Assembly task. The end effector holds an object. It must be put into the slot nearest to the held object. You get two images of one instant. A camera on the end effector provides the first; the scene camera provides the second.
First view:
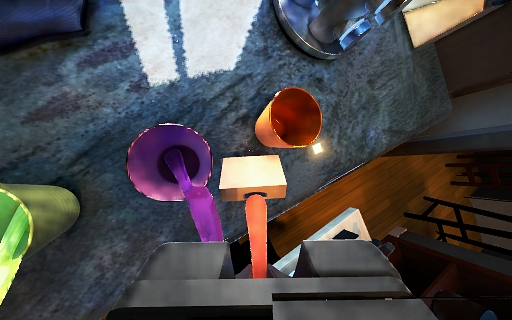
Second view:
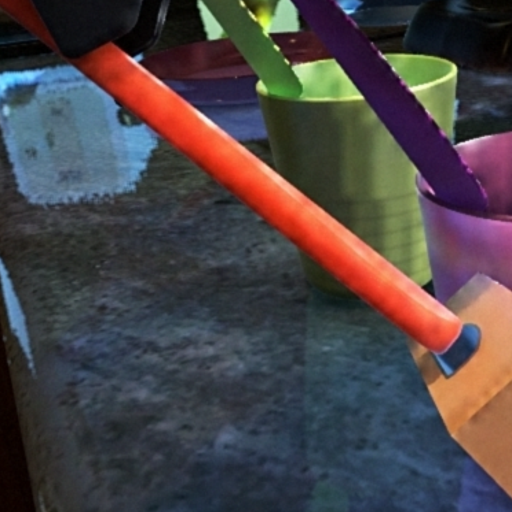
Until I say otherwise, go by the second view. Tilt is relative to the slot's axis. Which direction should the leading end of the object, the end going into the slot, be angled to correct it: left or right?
left
